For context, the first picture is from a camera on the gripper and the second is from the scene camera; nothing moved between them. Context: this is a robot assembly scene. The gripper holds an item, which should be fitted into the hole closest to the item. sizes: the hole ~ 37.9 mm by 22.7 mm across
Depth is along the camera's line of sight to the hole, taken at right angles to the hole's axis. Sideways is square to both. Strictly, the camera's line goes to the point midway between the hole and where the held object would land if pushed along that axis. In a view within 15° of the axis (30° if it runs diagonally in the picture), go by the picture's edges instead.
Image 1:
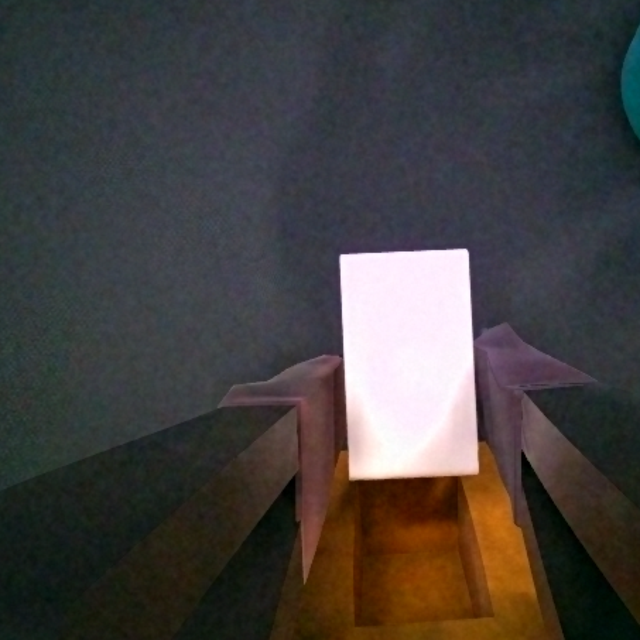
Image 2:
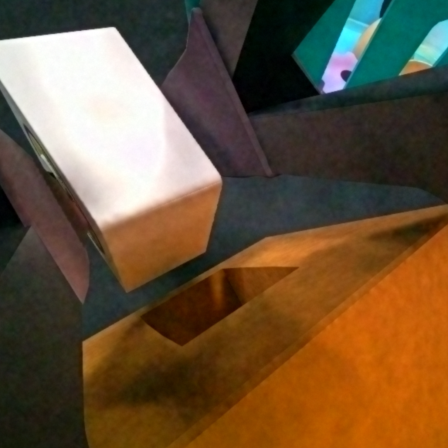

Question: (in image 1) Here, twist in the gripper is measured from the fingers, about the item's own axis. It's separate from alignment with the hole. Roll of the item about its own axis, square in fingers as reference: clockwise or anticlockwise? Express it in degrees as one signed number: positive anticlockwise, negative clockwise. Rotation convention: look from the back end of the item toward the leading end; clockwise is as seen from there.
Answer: 4
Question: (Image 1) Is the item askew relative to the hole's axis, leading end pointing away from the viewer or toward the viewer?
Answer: toward
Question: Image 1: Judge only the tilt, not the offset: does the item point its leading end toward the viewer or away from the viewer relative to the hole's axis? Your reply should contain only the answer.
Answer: toward
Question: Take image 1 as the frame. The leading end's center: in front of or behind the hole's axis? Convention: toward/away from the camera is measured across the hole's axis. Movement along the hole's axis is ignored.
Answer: behind
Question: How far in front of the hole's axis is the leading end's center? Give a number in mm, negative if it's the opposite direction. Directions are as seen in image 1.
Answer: -8.8
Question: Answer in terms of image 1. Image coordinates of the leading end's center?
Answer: (409, 453)
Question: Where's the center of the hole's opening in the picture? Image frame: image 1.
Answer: (414, 534)
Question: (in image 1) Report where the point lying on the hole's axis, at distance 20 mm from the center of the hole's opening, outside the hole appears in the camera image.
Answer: (411, 443)
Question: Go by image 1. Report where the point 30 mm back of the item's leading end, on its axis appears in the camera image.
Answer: (402, 299)
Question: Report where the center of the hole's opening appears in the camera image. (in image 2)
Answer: (208, 295)
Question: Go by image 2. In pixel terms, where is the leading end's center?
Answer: (168, 245)
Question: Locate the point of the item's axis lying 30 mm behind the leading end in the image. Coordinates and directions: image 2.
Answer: (92, 134)
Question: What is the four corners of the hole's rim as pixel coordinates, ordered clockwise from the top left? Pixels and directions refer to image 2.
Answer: (138, 317), (223, 267), (301, 265), (179, 348)
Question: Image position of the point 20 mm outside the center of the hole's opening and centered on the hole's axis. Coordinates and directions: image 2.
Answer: (155, 202)
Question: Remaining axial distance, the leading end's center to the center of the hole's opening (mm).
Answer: 11.7 mm
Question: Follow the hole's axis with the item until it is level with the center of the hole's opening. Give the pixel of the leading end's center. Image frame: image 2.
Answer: (196, 292)
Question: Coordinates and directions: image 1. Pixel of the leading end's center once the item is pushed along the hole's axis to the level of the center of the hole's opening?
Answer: (411, 502)
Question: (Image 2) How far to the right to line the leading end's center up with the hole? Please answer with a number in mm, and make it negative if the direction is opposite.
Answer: 1.8
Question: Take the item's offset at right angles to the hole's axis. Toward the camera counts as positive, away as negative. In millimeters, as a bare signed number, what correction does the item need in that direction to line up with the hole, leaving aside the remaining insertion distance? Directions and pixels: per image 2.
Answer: 8.6
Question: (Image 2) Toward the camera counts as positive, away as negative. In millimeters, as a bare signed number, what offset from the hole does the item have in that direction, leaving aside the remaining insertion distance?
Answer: -8.6
